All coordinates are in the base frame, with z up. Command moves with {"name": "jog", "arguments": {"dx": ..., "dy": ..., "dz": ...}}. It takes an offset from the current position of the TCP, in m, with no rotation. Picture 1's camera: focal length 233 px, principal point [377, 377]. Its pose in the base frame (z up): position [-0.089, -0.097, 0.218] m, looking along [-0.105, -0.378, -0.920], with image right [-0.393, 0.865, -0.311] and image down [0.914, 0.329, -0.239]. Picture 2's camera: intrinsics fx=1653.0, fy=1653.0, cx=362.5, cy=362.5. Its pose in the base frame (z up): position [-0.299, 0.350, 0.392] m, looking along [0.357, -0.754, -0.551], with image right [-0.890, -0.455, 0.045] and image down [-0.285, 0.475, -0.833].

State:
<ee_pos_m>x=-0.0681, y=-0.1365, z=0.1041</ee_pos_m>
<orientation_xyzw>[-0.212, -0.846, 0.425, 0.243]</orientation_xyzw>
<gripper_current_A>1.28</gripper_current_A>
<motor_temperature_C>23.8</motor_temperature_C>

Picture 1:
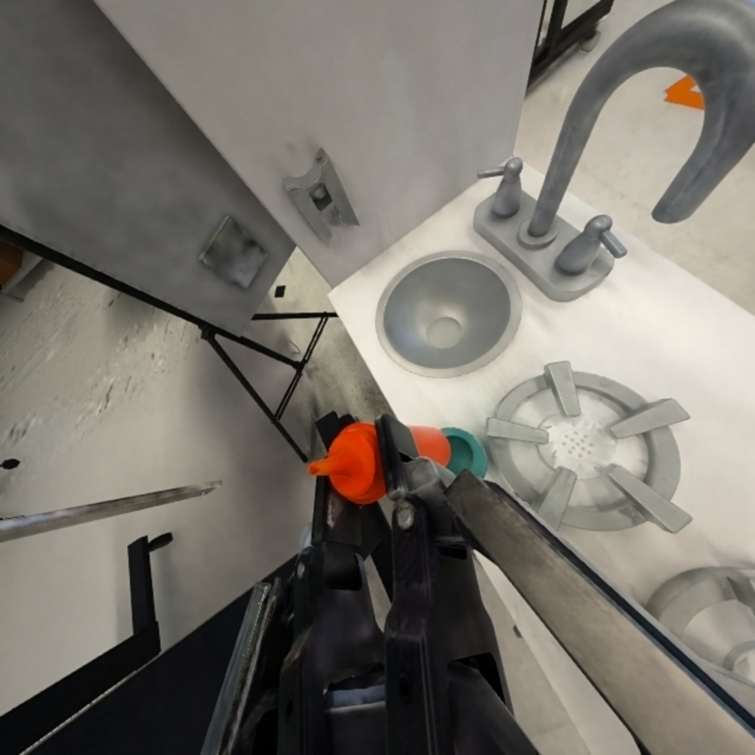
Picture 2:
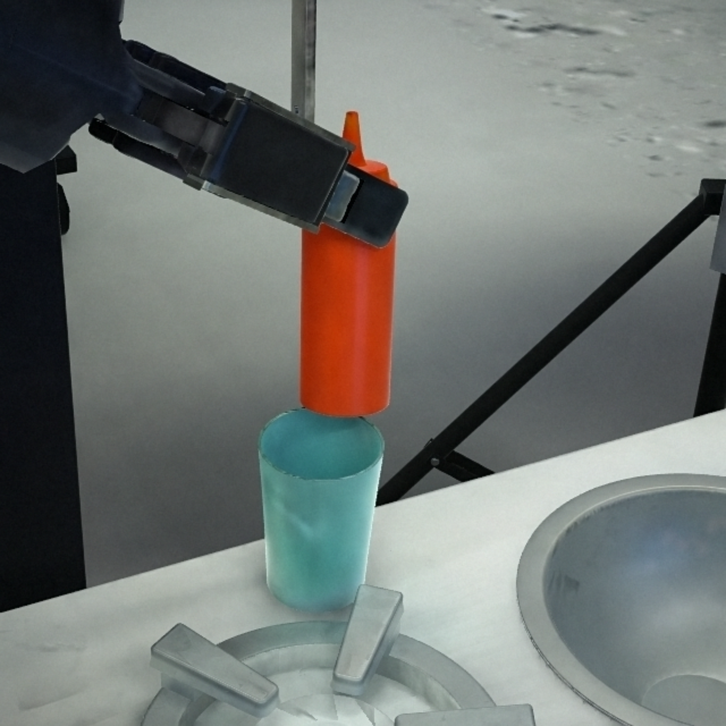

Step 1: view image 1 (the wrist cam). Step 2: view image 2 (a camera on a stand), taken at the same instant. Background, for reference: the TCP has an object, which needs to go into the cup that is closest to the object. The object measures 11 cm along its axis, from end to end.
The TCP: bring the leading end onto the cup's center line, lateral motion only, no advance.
{"name": "jog", "arguments": {"dx": -0.0002, "dy": 0.0186, "dz": 0.0000}}

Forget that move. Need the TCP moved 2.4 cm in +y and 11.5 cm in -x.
{"name": "jog", "arguments": {"dx": -0.1150, "dy": 0.0240, "dz": 0.0000}}
